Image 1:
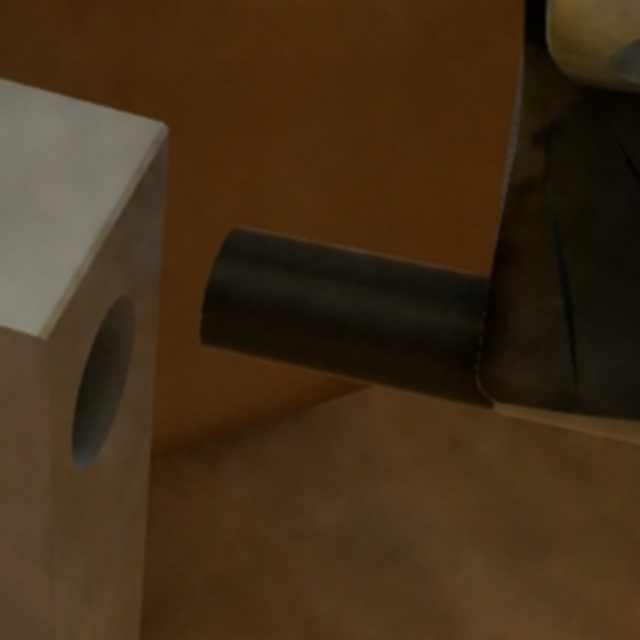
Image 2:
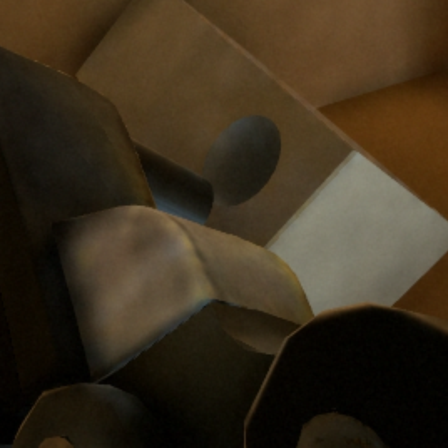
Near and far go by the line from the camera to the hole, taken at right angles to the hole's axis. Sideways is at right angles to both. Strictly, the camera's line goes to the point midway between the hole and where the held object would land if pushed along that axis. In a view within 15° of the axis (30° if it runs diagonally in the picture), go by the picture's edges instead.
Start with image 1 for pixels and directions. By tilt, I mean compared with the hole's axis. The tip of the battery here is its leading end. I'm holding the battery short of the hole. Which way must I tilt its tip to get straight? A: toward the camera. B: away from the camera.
A
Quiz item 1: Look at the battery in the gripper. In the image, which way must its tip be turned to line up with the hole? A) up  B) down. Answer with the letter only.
A
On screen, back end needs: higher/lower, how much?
Lower, 3°
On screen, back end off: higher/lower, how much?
Higher, 3°
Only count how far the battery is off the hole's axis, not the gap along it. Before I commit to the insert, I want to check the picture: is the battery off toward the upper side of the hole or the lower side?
It's off toward the upper side in the picture.
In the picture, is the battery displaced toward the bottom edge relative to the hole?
No
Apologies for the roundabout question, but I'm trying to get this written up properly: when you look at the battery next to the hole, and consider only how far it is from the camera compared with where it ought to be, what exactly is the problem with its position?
It's too far from the camera
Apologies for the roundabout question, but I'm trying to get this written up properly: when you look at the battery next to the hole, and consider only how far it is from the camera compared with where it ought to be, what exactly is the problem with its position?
It's too far from the camera
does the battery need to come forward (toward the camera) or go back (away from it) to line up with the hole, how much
forward, 2.8 mm
